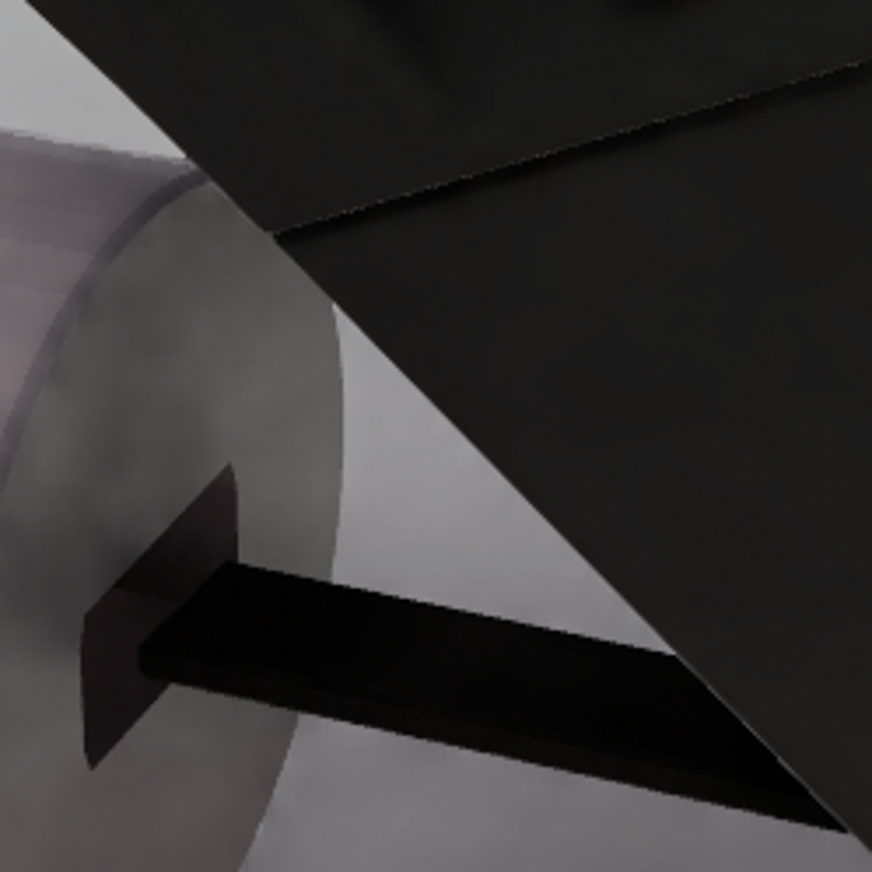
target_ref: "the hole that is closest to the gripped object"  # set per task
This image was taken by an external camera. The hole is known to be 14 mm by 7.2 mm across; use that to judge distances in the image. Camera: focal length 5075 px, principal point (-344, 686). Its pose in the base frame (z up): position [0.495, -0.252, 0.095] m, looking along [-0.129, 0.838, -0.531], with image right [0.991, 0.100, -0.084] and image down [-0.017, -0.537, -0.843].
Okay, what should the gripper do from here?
Roll the gripped object 5 degrees counterclockwise, as seen from its back end. Then push it straight in.
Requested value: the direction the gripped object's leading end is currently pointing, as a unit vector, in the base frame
[-0.92, 0.40, 0.01]
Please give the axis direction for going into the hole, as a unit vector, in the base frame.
[-0.91, 0.42, 0.00]
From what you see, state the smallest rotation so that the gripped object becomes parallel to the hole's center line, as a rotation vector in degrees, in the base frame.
[0, 0, -1]
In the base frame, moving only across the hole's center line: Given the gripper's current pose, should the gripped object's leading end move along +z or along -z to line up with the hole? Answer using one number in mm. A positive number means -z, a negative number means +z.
0.1
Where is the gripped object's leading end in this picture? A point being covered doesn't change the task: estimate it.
(178, 616)
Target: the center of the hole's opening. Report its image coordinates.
(161, 614)
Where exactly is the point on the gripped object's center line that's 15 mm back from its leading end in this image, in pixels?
(538, 694)
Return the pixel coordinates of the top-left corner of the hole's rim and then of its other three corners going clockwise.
(236, 455), (239, 608), (85, 778), (78, 620)
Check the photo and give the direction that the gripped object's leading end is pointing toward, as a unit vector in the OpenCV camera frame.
[-0.87, -0.21, 0.45]
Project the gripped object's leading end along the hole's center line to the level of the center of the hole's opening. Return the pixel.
(160, 612)
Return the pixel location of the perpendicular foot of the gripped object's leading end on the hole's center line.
(179, 618)
